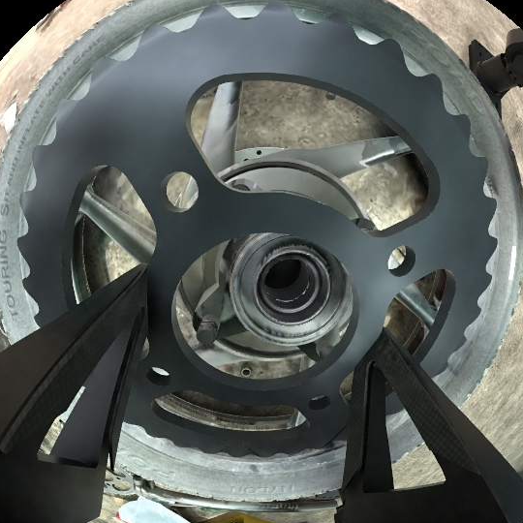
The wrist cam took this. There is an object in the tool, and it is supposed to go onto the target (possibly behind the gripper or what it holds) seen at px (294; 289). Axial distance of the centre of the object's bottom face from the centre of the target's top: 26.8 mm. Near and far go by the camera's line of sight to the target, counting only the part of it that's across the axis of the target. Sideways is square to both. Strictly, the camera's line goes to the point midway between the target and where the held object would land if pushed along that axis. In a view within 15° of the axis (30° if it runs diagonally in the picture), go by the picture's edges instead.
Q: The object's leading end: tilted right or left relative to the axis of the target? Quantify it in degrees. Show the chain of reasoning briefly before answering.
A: Leading end at (265, 317)
10 mm back along its center line: (267, 336)
If it were straight, that would be at (268, 330)
The difference has a component of 3.0 px left
At about 3.42 px/mm, that's 3.0 / 3.42 = 0.9 mm
Its tail end leans asin(0.9 / 10) = 5° that way, so its leading end points right
=> 5° right
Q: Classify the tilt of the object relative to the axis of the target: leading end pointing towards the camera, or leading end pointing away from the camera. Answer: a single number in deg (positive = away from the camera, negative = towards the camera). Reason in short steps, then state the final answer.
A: If it were straight, the object would be seen about 22° from end-on
It's seen about 34° from end-on
Its tail end leans 34 - 22 = 12° away from the camera, so its leading end points towards the camera
=> -12
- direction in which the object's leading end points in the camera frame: [-0.09, -0.47, 0.88]
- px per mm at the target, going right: 2.3
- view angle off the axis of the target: 18°
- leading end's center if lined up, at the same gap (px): (307, 310)
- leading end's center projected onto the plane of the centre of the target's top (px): (261, 294)
